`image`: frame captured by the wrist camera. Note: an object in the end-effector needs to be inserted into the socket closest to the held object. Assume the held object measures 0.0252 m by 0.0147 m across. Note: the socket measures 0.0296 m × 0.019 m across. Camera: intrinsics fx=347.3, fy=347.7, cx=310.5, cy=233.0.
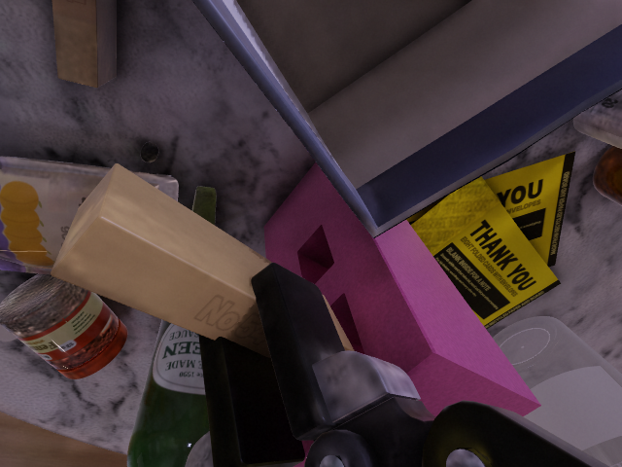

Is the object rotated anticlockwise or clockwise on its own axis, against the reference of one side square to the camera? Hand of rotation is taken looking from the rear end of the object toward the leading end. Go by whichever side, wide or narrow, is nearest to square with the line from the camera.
clockwise
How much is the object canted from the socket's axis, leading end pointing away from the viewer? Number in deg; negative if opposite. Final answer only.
11
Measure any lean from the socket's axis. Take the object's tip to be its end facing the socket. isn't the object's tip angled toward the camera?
no
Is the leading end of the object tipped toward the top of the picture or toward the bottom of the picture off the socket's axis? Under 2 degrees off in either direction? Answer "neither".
down
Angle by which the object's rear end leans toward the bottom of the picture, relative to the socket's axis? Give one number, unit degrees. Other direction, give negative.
-3
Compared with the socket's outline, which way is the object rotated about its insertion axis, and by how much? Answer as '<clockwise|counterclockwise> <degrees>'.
counterclockwise 8
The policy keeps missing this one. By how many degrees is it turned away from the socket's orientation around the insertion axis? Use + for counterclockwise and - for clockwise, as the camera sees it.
8°
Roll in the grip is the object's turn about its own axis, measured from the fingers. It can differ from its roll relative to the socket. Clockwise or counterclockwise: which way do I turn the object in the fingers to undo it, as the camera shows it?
clockwise
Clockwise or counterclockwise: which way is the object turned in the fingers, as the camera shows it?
counterclockwise
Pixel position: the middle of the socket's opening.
[335, 341]
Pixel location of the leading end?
[322, 335]
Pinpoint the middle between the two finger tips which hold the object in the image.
[258, 300]
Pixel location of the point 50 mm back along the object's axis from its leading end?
[194, 268]
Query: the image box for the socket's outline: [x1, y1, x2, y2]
[311, 292, 367, 398]
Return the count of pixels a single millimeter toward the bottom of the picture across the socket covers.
3.1
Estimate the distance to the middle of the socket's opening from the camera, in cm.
12.1 cm
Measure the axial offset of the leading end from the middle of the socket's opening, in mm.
6 mm
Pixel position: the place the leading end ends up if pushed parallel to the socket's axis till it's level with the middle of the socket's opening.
[335, 341]
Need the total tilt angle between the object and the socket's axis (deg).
12 degrees
